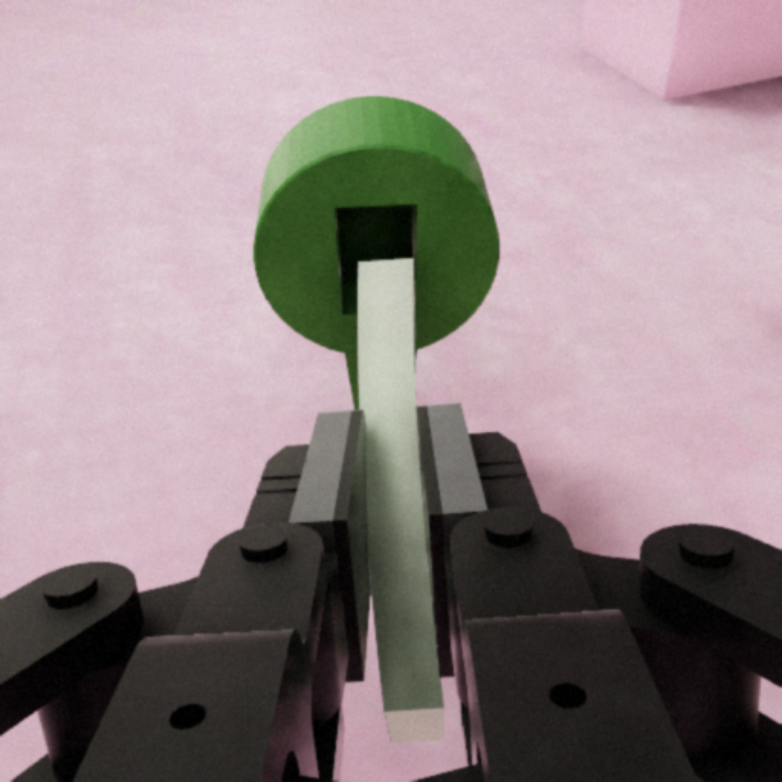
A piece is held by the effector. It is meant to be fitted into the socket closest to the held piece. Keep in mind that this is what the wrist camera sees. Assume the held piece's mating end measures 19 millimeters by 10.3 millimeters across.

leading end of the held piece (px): [388, 295]
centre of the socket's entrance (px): [377, 262]
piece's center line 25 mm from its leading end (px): [395, 409]
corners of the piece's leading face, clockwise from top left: [357, 261], [413, 258], [415, 324], [365, 328]
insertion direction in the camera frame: [-0.05, -0.65, 0.75]
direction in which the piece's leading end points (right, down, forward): [-0.05, -0.83, 0.55]
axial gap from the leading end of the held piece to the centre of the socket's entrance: 8.8 mm
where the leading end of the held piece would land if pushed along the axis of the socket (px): [385, 268]
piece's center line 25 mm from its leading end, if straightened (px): [395, 382]
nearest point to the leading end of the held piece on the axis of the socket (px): [379, 288]
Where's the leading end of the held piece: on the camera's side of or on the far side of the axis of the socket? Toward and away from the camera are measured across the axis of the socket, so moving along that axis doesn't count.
far side
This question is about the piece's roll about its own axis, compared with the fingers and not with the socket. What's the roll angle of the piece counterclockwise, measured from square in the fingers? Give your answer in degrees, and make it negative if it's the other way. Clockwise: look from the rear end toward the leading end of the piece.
-1
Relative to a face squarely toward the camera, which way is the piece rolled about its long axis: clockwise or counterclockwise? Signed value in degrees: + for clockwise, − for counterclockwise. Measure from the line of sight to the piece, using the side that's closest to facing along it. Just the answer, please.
0
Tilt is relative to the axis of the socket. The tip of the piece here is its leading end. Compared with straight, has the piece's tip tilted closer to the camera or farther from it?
Closer to the camera.
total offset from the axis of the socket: 2.3 mm
